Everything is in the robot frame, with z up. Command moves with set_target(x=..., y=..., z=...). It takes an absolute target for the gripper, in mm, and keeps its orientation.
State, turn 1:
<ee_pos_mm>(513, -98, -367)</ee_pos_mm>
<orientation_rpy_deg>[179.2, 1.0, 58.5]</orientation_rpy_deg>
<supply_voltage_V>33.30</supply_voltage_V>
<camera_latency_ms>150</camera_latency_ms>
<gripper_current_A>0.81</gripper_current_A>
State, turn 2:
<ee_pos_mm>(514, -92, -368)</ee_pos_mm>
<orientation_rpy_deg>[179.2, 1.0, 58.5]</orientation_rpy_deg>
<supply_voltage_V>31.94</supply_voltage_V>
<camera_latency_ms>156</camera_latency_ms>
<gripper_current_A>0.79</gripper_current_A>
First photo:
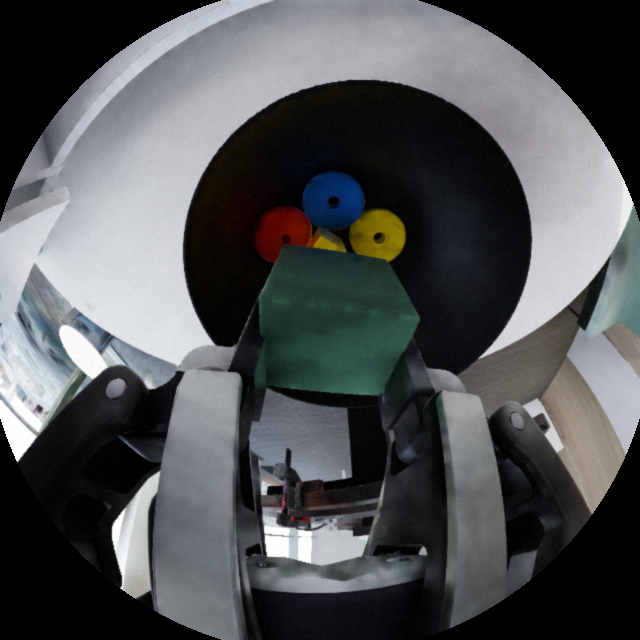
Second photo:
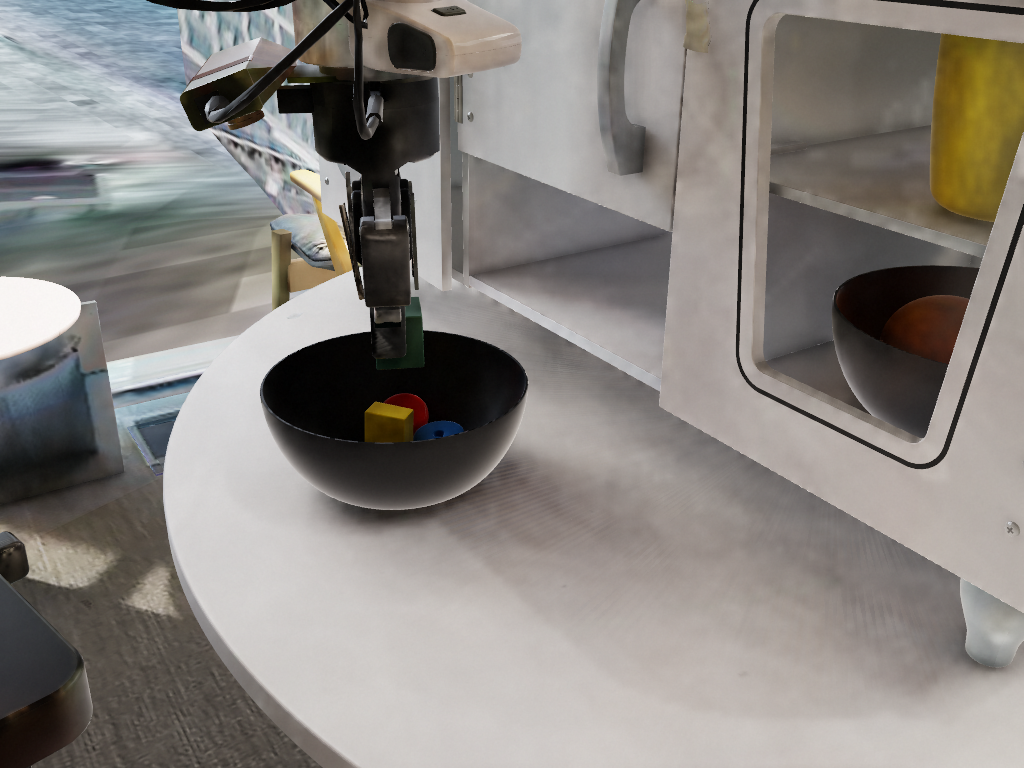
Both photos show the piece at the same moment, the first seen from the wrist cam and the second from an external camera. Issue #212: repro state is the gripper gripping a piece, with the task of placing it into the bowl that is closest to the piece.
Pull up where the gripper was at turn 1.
(513, -98, -367)
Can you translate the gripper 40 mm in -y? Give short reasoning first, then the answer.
Now at (514, -92, -368)
Move by (0, -40, 0)
x: 514 + 0 = 514
y: -92 - 40 = -132
z: -368 + 0 = -368
Answer: set_target(x=514, y=-132, z=-368)
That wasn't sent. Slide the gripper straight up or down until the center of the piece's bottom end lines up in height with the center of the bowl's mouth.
set_target(x=514, y=-92, z=-374)
